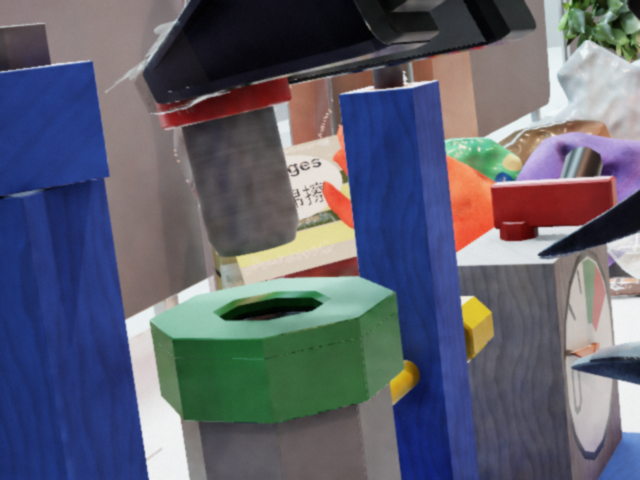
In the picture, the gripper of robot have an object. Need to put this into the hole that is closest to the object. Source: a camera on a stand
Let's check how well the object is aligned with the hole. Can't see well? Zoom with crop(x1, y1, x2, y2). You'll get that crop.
crop(80, 20, 450, 390)
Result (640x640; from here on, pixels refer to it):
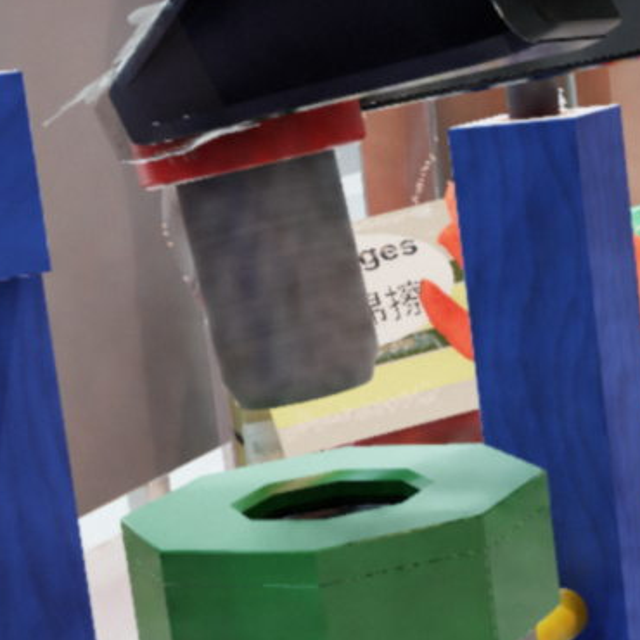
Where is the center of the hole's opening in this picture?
(330, 495)
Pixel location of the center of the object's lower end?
(307, 394)
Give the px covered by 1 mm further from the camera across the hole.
1.4
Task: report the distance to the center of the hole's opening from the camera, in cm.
34.1 cm
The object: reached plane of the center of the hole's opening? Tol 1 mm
no
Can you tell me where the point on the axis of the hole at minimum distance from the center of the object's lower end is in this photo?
(317, 394)
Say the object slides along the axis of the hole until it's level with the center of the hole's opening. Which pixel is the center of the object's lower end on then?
(320, 494)
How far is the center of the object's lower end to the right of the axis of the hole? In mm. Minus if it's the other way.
-1.5
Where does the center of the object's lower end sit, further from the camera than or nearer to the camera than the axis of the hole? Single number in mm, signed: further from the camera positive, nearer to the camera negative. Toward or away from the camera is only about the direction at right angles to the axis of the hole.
+1.3
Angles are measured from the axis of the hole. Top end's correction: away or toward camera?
toward
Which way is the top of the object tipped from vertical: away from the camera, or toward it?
away
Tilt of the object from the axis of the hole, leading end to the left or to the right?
right
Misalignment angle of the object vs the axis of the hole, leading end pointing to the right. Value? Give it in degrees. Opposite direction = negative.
+5.7
